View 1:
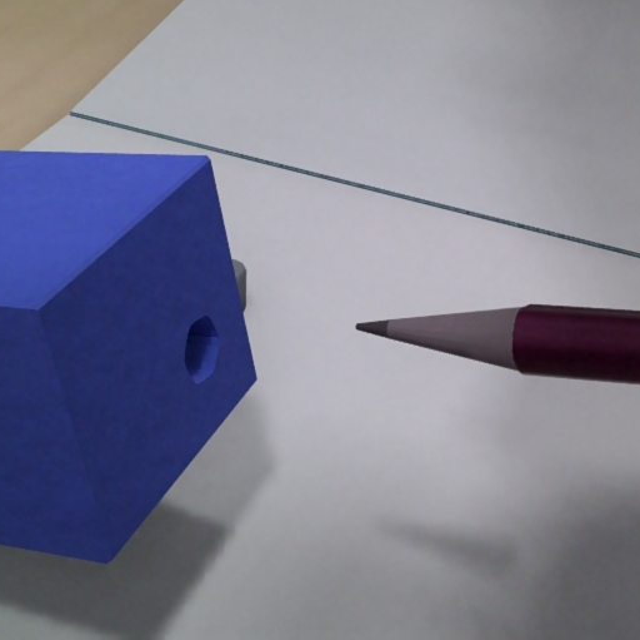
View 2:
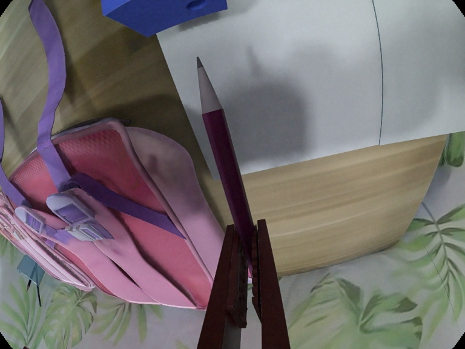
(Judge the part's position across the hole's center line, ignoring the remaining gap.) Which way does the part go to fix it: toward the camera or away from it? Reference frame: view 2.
Away from the camera, 7.9 mm.
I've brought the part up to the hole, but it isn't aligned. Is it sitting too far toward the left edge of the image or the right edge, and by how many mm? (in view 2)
The left edge, 5.2 mm
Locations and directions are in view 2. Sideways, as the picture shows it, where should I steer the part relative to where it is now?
Further right
